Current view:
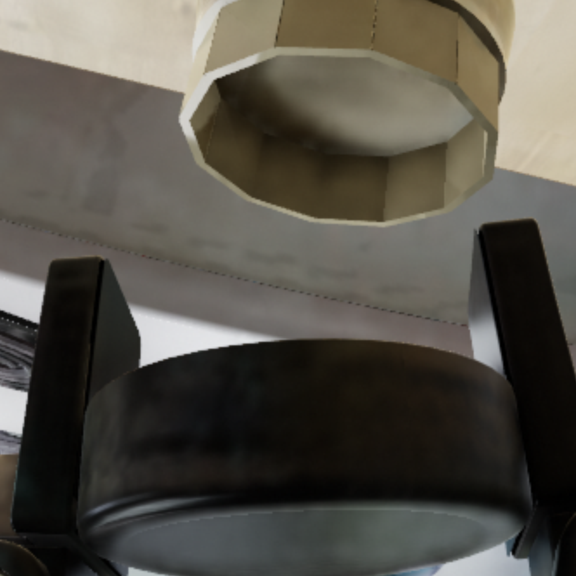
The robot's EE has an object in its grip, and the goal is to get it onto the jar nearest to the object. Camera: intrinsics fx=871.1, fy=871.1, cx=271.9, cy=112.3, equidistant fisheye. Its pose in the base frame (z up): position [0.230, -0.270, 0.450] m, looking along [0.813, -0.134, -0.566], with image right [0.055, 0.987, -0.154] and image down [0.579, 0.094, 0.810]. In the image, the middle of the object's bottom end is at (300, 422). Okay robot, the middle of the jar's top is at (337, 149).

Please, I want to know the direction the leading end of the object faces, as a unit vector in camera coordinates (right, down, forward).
[-0.03, -0.75, 0.66]
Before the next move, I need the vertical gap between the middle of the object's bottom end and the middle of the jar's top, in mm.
37.1 mm
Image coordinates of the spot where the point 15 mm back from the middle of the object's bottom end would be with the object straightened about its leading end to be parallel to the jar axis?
(280, 549)
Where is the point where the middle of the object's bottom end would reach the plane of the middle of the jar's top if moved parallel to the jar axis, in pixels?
(339, 151)
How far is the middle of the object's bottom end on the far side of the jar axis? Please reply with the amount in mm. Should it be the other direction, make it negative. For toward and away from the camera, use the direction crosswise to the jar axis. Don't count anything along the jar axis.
0.3
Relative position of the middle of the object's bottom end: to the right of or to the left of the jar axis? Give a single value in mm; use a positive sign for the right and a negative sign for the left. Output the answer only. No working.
0.3
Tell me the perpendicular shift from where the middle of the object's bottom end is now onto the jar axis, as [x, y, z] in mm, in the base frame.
[-0.3, -0.3, 0.0]
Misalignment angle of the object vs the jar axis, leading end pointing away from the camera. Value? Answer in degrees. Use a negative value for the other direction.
6
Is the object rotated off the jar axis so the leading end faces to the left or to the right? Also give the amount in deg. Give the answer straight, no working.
left, 10 deg
